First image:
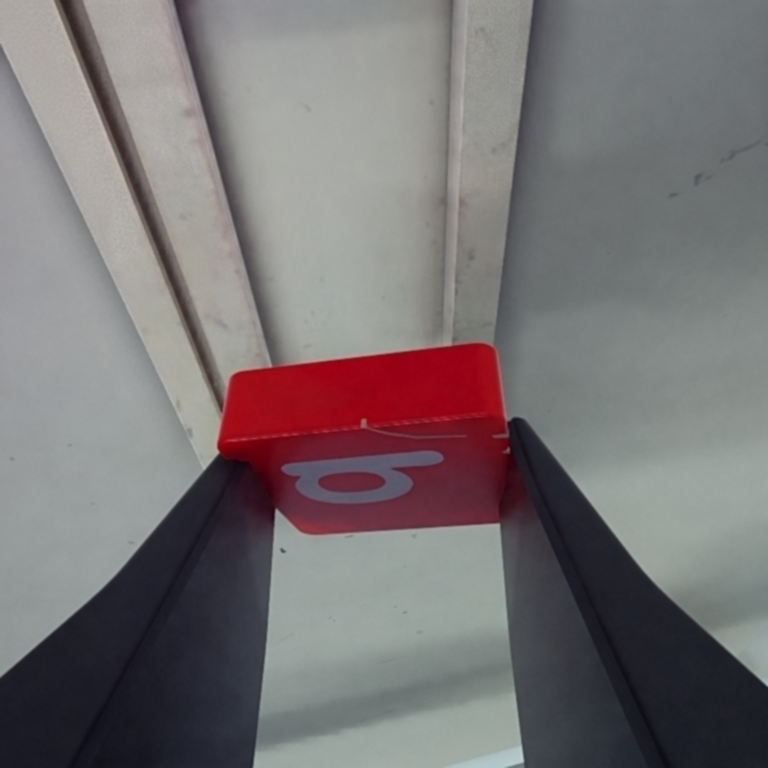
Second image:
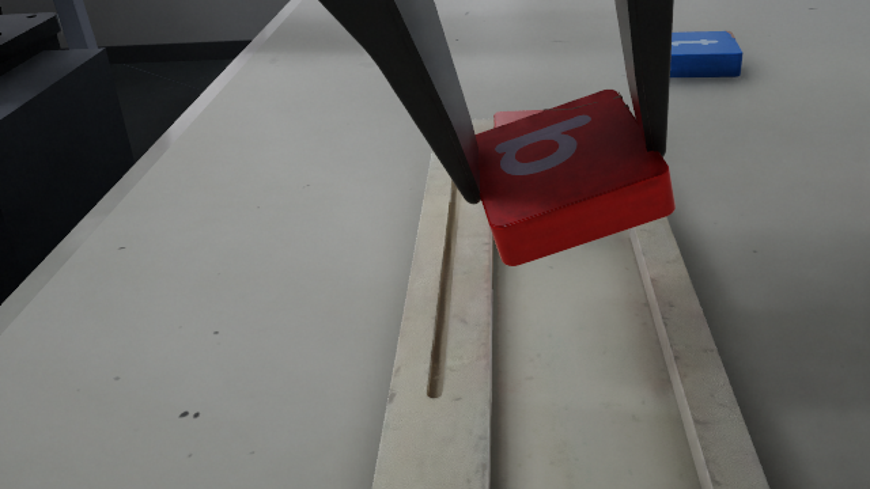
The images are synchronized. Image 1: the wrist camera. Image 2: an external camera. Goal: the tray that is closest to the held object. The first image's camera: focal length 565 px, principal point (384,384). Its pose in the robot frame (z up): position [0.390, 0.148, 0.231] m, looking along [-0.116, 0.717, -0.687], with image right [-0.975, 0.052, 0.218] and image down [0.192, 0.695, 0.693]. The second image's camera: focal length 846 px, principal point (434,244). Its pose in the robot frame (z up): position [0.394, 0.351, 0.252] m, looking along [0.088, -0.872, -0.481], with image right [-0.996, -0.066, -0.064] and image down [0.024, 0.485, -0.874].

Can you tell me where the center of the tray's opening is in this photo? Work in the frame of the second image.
(575,318)

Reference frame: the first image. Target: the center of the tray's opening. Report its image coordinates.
(356,297)

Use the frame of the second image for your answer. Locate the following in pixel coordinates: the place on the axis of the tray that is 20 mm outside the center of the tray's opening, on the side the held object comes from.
(576,231)

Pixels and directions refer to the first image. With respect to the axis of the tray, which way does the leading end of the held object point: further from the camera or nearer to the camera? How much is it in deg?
Nearer, 9 degrees

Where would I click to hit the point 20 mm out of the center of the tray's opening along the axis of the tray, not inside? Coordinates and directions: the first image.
(382,379)

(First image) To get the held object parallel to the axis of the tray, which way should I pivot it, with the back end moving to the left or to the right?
Right

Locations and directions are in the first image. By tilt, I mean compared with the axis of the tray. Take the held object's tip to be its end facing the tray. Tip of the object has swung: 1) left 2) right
2

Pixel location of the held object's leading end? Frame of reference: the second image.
(568,192)

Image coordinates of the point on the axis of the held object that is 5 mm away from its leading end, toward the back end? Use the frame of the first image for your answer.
(382,458)

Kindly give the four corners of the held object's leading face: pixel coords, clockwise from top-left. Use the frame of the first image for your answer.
(220,371), (497,337), (505,464), (307,481)

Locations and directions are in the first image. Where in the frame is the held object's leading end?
(382,424)

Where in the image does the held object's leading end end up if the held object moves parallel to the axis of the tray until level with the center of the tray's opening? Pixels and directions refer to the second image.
(566,318)

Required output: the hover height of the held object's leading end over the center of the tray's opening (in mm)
28.4 mm

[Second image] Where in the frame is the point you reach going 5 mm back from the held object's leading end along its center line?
(562,171)

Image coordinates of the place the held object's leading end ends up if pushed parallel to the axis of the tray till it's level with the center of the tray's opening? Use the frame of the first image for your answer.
(346,298)

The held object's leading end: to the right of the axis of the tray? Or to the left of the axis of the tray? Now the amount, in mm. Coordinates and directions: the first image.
Left, 1.7 mm

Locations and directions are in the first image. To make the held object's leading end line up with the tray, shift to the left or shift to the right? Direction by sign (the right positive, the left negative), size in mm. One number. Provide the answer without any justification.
1.7

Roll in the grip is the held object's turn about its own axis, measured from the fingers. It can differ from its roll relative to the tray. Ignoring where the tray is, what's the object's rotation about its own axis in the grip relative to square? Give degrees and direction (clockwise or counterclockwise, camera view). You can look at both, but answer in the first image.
9° counterclockwise

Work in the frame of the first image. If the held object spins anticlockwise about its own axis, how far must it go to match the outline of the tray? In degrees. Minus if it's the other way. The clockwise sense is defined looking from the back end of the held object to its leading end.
-10

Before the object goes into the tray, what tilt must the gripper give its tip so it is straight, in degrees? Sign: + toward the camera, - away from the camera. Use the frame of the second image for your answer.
+12°

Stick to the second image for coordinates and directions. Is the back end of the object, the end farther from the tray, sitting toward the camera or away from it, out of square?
Toward the camera
